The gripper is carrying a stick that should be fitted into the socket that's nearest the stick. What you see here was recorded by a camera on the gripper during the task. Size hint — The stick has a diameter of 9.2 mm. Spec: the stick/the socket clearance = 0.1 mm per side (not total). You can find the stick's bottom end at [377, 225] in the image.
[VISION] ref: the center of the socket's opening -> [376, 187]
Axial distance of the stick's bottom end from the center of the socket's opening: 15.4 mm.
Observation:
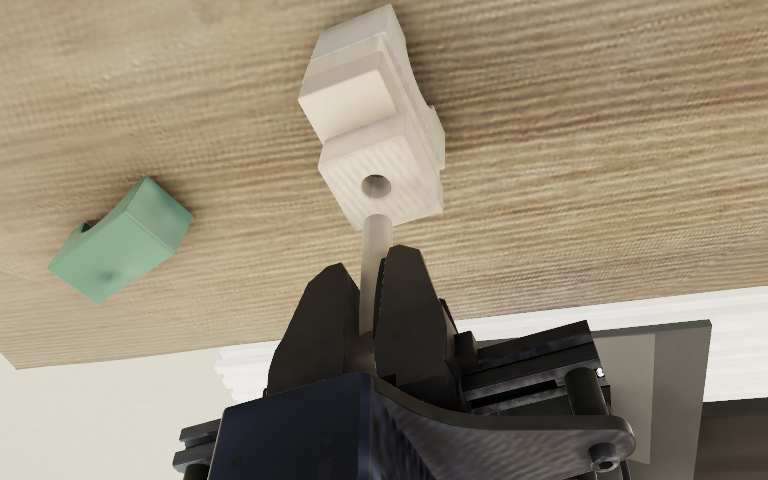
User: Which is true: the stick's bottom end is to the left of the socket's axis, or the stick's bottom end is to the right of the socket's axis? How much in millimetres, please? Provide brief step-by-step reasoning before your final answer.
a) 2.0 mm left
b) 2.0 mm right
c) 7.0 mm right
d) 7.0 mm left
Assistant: Leading end at [377, 225], socket at [376, 187]
Gap along the axis ≈ 15.4 mm
Pushed straight in, it lands at [381, 195]
Its miss has a component of 6.2 px to the right
Scale that way ≈ 3.08 px/mm
Offset = 6.2 / 3.08 = 2.0 mm
Answer: b
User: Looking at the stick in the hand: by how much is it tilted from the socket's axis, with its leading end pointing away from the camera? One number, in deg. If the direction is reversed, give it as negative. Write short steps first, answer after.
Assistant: If it were straight, the stick would be seen about 39° from end-on
It's seen about 38° from end-on
Its rear end leans 39 - 38 = 1° nearer to the camera, so its leading end points further from the camera
Answer: 1
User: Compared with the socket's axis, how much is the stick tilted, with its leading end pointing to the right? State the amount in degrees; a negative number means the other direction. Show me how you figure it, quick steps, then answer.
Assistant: Leading end at [377, 225]
20 mm back along its center line: [377, 268]
If it were straight, that would be at [372, 268]
The difference has a component of 4.7 px to the right
At about 3.52 px/mm, that's 4.7 / 3.52 = 1.3 mm
Its rear end leans asin(1.3 / 20) = 4° that way, so its leading end points to the left
Answer: -4
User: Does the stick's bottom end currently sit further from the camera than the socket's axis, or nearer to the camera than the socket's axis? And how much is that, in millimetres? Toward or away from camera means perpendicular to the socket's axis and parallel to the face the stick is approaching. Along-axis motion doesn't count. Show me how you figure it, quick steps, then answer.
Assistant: Leading end at [377, 225], socket at [376, 187]
Gap along the axis ≈ 15.4 mm
Pushed straight in, it lands at [381, 195]
Its miss has a component of 7.3 px further from the camera
Scale that way ≈ 2.5 px/mm
Offset = 7.3 / 2.5 = 2.9 mm
Answer: Further, 2.9 mm
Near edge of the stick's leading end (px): [379, 213]
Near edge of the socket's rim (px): [377, 175]
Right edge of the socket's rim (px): [390, 189]
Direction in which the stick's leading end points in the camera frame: [0.00, -0.64, 0.77]
